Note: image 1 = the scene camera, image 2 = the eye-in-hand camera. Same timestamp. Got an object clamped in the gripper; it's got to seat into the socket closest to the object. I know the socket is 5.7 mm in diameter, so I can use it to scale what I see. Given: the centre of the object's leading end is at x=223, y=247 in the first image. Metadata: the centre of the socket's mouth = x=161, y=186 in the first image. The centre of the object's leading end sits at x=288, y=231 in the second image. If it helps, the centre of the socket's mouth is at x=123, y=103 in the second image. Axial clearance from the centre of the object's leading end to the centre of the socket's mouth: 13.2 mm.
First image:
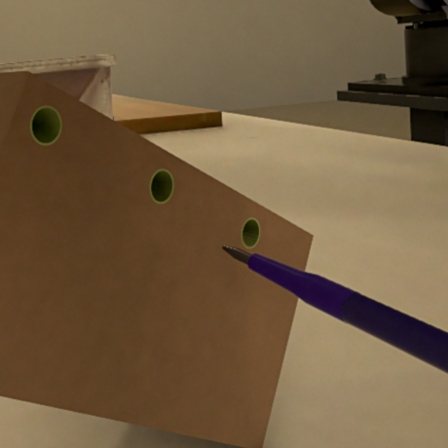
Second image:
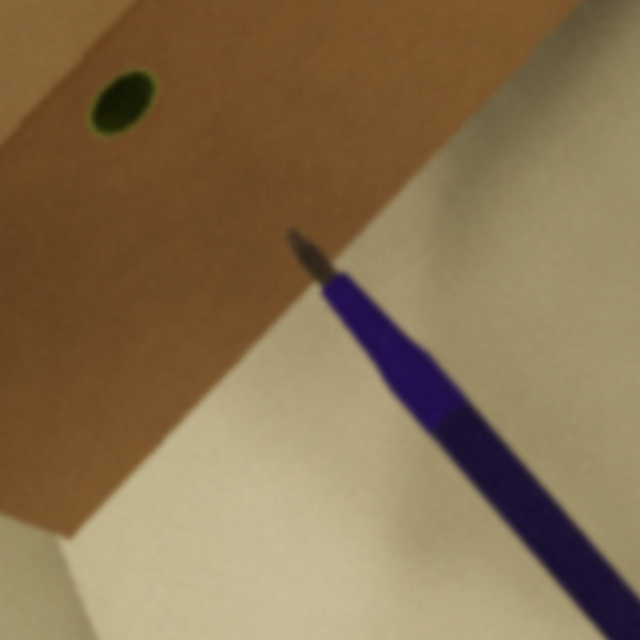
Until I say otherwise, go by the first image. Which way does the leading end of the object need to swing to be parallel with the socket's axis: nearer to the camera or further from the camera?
Nearer
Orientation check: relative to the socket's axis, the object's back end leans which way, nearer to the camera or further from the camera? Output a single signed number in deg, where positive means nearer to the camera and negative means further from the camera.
6
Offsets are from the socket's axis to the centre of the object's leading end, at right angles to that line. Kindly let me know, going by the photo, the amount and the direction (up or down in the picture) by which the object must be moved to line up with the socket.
Up, 7.7 mm
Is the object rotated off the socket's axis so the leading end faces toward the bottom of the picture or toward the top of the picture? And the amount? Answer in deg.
9° up
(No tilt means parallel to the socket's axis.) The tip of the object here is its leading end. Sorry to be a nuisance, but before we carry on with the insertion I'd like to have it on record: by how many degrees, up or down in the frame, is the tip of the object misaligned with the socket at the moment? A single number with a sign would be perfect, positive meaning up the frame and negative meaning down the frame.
+9°
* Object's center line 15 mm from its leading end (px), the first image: x=316, y=291
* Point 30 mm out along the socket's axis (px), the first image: x=349, y=220
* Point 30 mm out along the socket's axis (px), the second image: x=378, y=362
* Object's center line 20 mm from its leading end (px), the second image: x=455, y=424
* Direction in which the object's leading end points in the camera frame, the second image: [-0.65, -0.75, 0.11]
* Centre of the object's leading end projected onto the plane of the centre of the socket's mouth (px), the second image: x=182, y=124
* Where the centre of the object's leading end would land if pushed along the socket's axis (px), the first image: x=155, y=229
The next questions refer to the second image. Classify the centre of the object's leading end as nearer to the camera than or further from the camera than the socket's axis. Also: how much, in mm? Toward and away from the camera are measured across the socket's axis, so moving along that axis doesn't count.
7.4 mm further
